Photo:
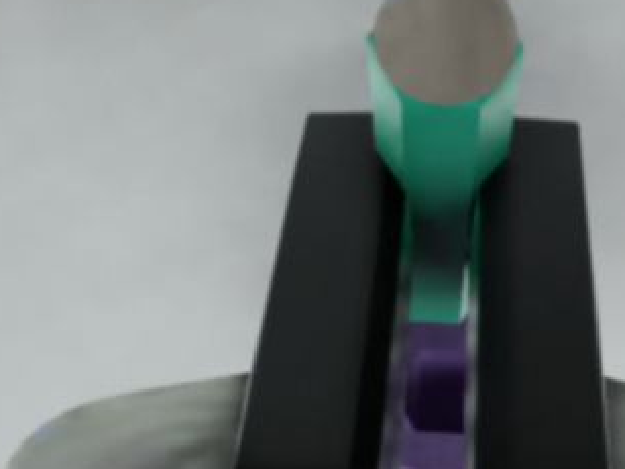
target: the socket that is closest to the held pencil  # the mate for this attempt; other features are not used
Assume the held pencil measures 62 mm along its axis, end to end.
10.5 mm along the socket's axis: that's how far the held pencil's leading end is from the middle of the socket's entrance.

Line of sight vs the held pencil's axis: 16°
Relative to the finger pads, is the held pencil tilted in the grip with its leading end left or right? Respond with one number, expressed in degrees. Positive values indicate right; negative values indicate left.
0
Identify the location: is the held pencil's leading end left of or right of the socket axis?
Left
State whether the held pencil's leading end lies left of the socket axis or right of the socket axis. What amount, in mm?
Left, 1.4 mm
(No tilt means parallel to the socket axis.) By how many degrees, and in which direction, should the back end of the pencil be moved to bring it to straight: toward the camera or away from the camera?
19°, away from the camera
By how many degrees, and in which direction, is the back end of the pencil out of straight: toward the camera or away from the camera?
19°, toward the camera
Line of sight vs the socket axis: 30°
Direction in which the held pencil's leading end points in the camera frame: [-0.08, 0.31, 0.95]
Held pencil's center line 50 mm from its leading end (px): [446, 22]
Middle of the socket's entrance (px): [445, 391]
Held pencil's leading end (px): [436, 280]
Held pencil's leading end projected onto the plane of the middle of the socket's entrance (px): [431, 348]
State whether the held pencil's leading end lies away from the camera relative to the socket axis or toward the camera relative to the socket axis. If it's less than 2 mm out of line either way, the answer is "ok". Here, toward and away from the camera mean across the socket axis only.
Away
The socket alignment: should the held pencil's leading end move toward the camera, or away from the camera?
Toward
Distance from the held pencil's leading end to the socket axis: 4.3 mm
